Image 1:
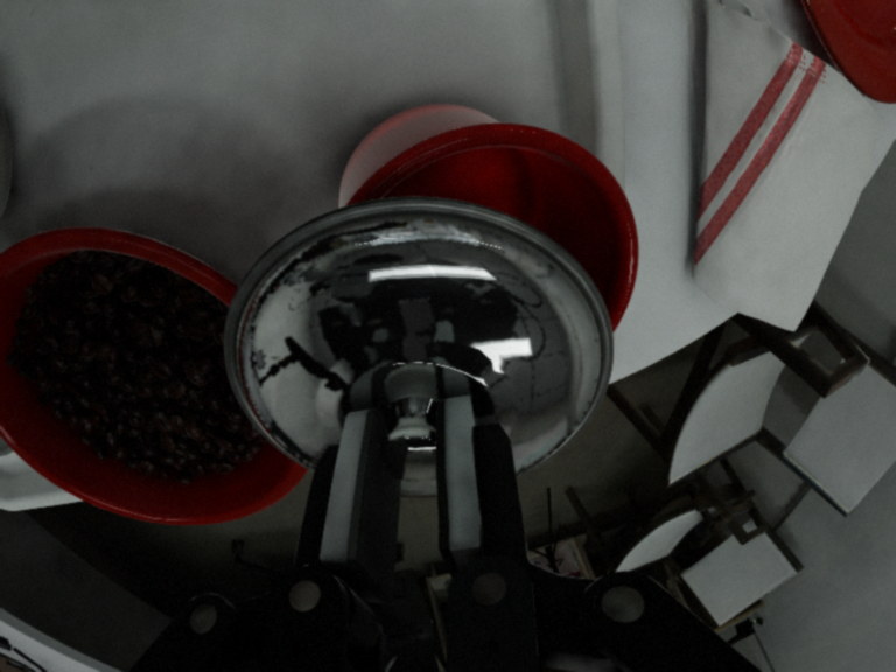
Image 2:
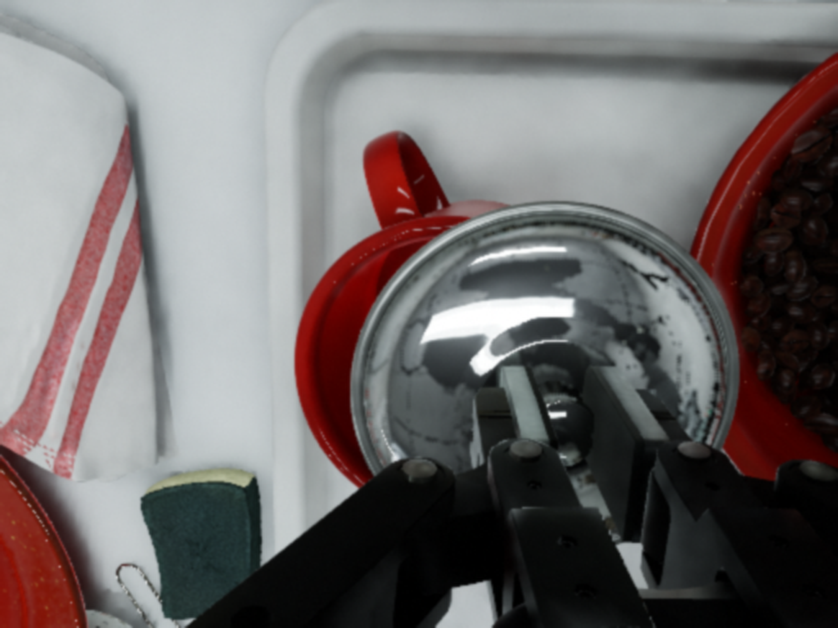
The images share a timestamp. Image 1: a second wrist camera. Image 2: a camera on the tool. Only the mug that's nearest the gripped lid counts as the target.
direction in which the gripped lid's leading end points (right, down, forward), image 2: [-0.02, -0.30, 0.96]
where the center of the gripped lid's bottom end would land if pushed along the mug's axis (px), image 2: [543, 368]

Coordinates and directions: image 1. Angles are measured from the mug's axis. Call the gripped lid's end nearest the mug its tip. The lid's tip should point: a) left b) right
a
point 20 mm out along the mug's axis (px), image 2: [440, 407]
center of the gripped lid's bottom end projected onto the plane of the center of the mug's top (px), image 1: [408, 341]

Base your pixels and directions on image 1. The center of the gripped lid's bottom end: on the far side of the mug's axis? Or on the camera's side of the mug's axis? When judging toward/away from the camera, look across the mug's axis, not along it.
far side

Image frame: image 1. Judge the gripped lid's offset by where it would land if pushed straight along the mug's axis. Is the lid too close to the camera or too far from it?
Too far
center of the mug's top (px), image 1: [494, 301]
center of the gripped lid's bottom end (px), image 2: [542, 392]
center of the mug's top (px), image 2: [450, 379]
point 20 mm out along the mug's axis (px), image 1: [519, 347]

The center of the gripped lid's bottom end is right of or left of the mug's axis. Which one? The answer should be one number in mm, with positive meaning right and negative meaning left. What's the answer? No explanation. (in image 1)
-25.4

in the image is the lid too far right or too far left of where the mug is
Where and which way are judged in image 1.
too far left
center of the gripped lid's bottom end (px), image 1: [418, 384]
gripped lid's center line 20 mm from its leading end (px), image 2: [558, 427]
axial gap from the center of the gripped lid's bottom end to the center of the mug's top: 17.1 mm
